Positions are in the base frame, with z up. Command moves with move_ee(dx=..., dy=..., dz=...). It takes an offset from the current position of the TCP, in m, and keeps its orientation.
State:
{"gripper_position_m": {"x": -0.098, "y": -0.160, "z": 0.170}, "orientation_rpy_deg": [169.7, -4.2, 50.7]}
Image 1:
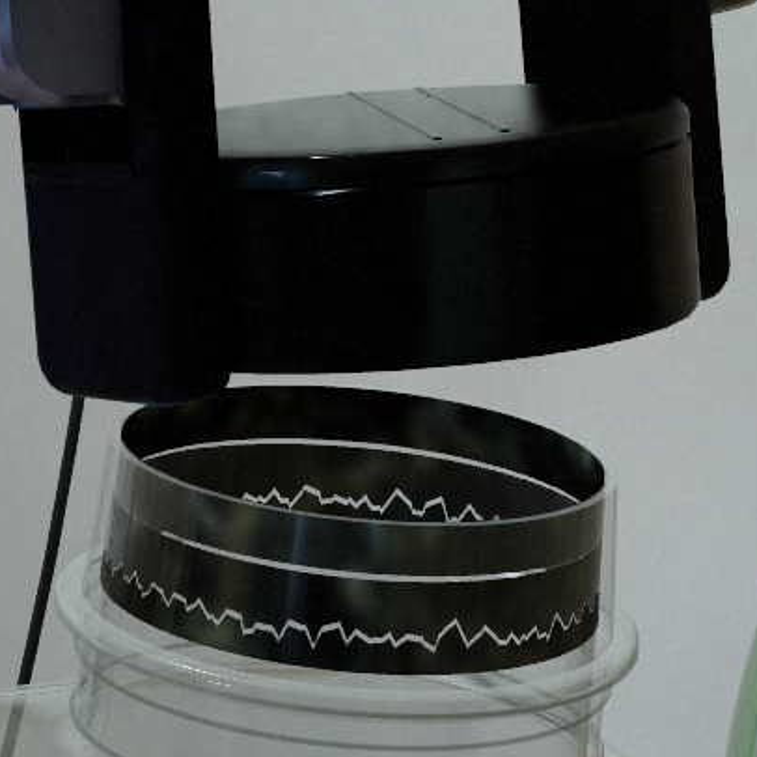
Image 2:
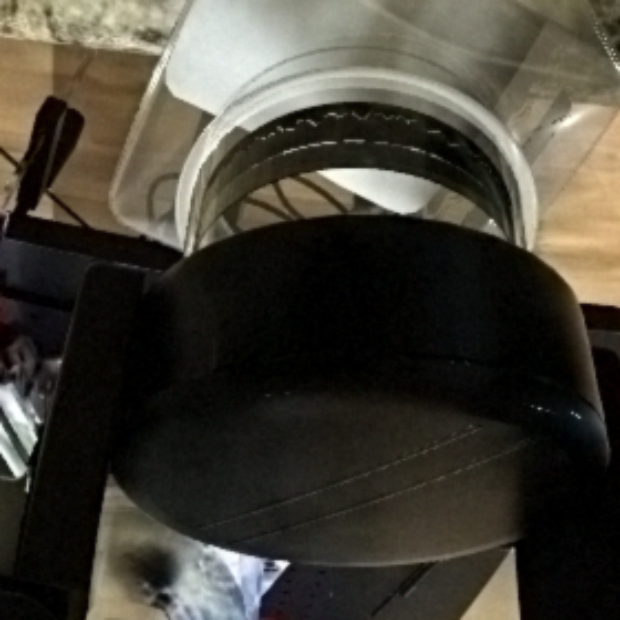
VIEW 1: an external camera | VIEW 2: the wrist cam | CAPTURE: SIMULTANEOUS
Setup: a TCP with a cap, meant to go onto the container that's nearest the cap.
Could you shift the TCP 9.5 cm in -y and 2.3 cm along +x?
move_ee(dx=0.023, dy=-0.095, dz=0.000)
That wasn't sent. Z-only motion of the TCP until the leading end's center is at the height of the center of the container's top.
move_ee(dx=0.000, dy=0.000, dz=-0.013)
